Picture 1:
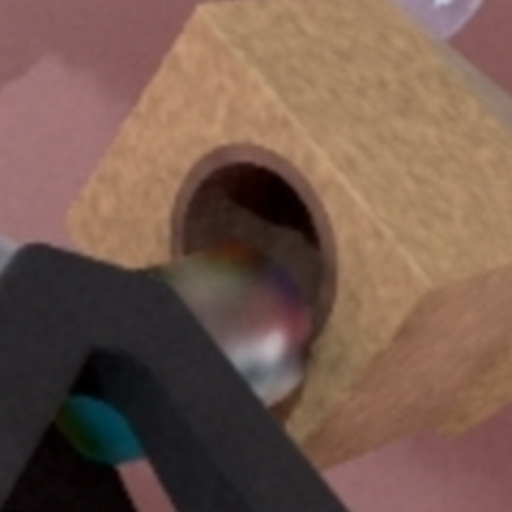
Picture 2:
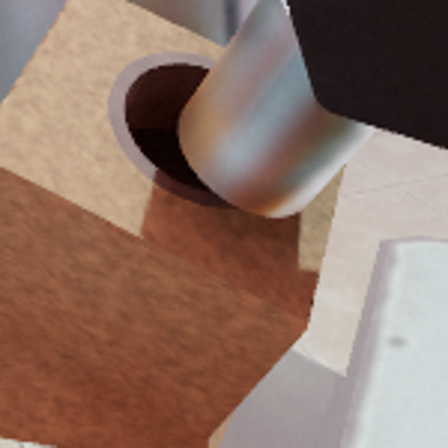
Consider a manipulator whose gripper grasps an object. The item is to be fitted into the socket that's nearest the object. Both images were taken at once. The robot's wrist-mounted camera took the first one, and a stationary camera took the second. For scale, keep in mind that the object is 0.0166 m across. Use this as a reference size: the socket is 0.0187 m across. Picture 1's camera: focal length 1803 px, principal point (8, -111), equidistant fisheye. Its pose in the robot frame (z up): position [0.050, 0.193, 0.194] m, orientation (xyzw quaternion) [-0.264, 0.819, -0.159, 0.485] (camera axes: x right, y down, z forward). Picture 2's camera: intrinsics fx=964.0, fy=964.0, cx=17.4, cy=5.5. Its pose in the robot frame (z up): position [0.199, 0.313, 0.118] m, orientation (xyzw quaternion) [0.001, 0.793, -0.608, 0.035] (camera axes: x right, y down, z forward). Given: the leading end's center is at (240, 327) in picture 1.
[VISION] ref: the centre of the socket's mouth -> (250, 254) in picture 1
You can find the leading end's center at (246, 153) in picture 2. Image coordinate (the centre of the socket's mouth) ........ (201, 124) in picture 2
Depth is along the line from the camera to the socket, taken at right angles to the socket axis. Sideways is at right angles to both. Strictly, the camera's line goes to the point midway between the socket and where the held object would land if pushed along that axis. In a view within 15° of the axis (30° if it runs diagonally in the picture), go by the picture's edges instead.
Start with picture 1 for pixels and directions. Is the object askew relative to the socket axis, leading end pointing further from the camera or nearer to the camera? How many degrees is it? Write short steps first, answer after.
Leading end at (240, 327)
10 mm back along its center line: (179, 348)
If it were straight, that would be at (168, 348)
The difference has a component of 9.6 px nearer to the camera
At about 7.31 px/mm, that's 9.6 / 7.31 = 1.3 mm
Its back end leans asin(1.3 / 10) = 7° that way, so its leading end points further from the camera
So: 7 deg further
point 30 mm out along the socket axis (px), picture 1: (21, 312)
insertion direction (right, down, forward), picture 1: [0.76, -0.03, 0.65]
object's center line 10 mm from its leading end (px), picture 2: (292, 94)
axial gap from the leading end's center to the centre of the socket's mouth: 3.2 mm
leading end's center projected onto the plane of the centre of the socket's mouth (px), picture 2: (235, 169)
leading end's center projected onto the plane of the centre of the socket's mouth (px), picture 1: (261, 320)

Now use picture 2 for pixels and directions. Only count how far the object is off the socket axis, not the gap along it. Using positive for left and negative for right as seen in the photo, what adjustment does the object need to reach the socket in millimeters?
+5.8 mm

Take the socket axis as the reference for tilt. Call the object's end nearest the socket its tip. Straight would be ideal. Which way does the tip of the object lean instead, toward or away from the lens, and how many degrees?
Toward the lens, 6°

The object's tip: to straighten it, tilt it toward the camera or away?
Away, by 6°.
